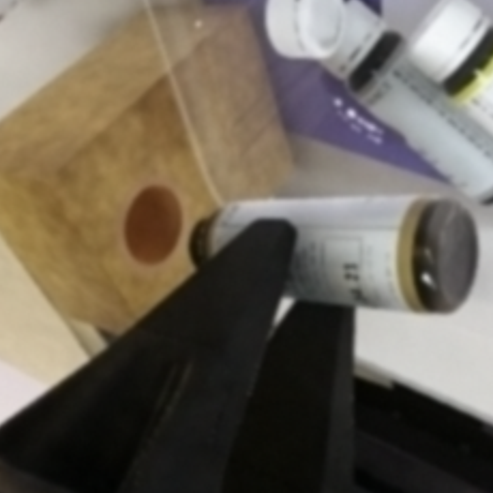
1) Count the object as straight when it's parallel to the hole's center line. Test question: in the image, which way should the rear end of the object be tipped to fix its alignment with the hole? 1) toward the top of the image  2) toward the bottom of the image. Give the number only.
2
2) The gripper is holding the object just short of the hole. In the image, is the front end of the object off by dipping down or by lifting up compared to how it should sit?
down
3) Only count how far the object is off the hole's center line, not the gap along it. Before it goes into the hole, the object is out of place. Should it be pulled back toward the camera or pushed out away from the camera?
Pushed out
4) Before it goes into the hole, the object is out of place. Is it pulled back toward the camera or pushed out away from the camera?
Pulled back
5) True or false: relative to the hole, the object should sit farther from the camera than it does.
True
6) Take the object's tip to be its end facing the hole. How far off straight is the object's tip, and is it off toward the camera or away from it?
10.4°, away from the camera
